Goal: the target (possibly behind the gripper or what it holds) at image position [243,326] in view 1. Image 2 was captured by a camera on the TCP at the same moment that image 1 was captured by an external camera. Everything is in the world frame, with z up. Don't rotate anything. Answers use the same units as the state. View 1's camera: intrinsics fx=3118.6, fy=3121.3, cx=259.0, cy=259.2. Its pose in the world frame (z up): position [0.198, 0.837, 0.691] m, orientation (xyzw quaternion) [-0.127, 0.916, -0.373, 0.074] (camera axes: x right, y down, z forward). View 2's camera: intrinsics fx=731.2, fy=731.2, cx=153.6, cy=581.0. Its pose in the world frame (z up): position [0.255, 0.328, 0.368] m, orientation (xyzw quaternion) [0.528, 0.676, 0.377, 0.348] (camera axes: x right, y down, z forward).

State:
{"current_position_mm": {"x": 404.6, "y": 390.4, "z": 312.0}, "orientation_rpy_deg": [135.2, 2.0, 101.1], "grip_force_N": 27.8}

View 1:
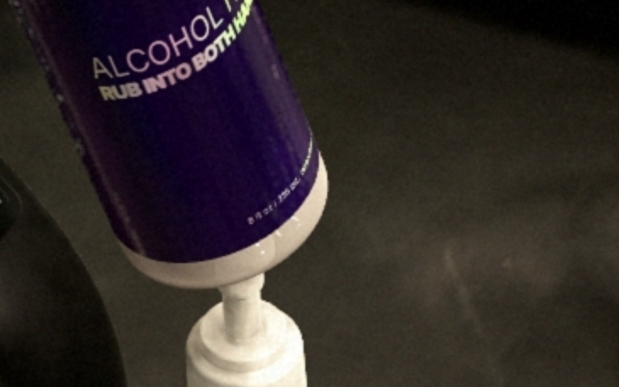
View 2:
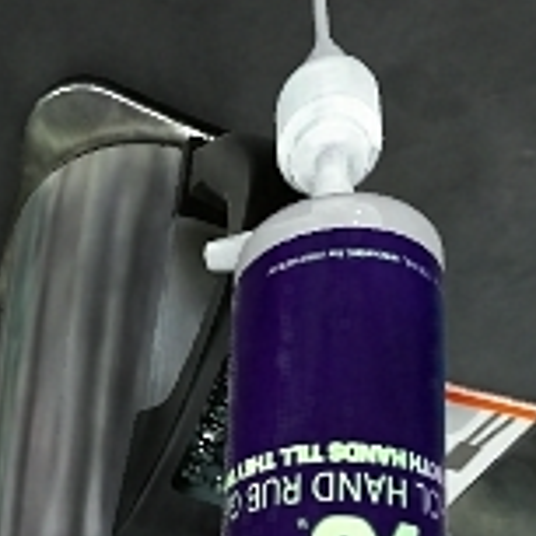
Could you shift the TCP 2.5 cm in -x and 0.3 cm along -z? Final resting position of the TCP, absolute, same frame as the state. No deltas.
{"x": 379.6, "y": 390.4, "z": 309.0}
